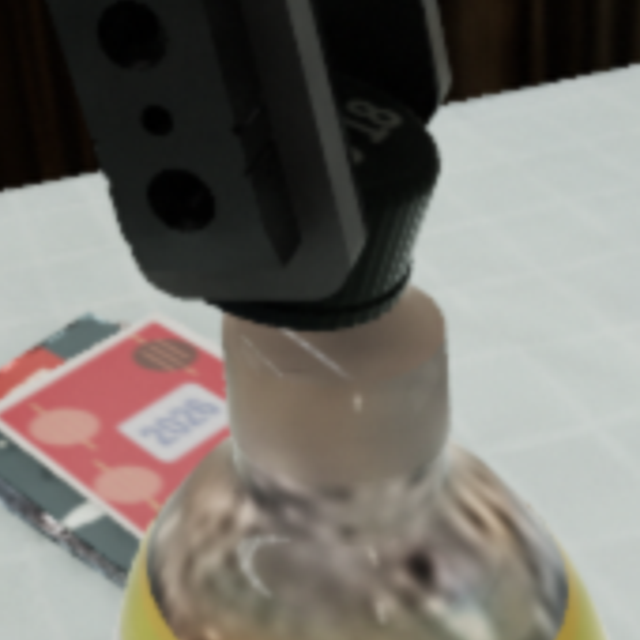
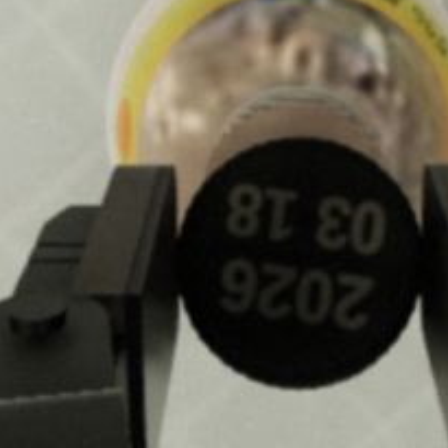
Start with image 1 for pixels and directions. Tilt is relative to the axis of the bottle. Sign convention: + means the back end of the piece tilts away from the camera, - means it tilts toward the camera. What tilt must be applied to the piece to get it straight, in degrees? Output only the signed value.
+6

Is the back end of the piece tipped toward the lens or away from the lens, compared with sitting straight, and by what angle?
Toward the lens, 6°

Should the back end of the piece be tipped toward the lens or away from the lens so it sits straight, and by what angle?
Away from the lens, 6°

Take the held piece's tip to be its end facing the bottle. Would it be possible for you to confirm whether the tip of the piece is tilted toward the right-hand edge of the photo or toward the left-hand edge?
It is tilted toward the left-hand edge.

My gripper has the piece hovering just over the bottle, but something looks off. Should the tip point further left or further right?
Further right.

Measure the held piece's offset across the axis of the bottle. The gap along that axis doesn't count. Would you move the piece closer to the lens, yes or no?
Yes

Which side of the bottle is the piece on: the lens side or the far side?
the far side

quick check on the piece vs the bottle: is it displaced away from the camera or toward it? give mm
away from the camera, 1.8 mm

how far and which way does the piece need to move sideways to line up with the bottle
6.0 mm right
